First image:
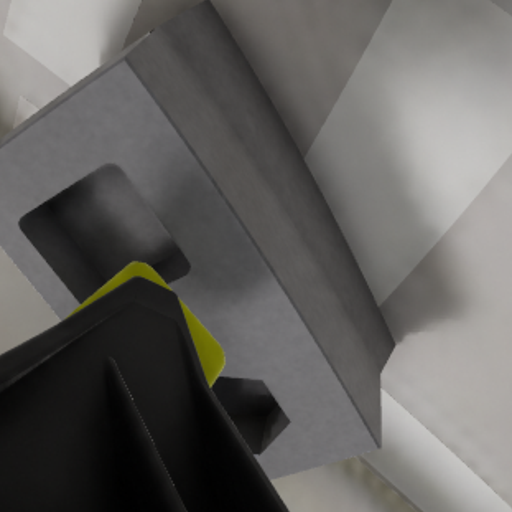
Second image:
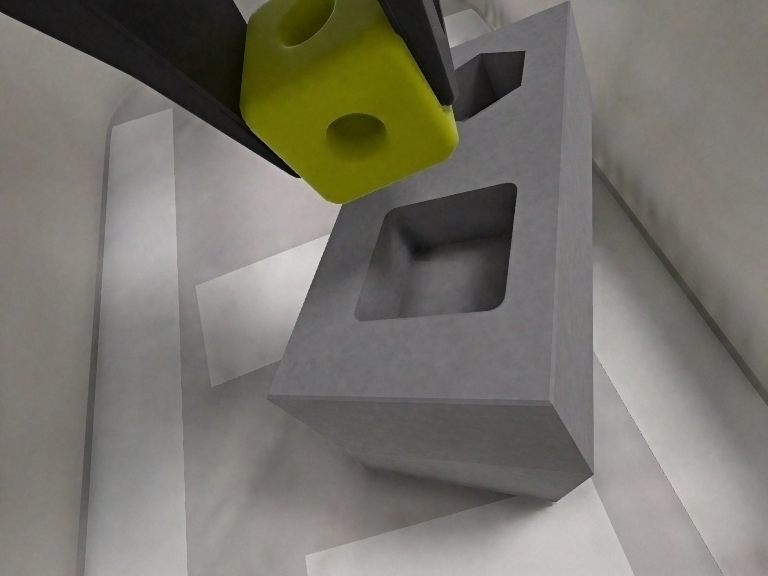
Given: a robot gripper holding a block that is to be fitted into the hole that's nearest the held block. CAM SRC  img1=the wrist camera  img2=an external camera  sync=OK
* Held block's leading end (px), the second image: (389, 135)
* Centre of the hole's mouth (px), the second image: (434, 250)
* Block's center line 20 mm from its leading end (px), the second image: (343, 71)

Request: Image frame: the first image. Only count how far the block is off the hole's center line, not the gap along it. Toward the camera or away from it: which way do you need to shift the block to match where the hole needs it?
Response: Toward

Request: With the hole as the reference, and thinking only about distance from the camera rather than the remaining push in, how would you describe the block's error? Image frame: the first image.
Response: Further from the camera than the target

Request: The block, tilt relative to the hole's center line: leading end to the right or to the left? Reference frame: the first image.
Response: Right

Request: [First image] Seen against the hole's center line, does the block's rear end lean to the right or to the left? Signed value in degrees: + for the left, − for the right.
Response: 12

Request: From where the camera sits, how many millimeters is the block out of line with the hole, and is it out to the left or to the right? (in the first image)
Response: 21.0 mm, to the right

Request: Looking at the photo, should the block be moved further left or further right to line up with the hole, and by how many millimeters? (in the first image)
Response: Further left, 21.0 mm
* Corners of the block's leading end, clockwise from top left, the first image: (67, 323), (143, 253), (233, 355), (148, 413)

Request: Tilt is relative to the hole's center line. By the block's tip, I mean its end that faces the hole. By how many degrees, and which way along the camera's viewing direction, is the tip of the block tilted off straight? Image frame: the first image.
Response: 4° away from the camera

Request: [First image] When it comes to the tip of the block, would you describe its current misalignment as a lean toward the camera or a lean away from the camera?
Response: Away
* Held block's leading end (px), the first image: (146, 338)
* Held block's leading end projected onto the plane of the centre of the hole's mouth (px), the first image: (165, 293)
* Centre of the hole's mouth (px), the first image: (102, 245)

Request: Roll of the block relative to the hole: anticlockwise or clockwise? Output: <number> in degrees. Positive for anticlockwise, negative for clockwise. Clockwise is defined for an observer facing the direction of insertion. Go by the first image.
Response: 14
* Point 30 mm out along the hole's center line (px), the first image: (63, 308)
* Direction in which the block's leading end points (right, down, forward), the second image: [0.47, 0.39, 0.79]

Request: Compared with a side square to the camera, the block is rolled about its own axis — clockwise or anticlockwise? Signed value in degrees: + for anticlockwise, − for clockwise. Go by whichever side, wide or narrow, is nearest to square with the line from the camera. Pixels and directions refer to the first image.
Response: -7
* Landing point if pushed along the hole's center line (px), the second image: (425, 195)

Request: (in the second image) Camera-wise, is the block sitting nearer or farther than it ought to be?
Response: farther

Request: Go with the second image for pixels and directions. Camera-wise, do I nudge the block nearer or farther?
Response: nearer
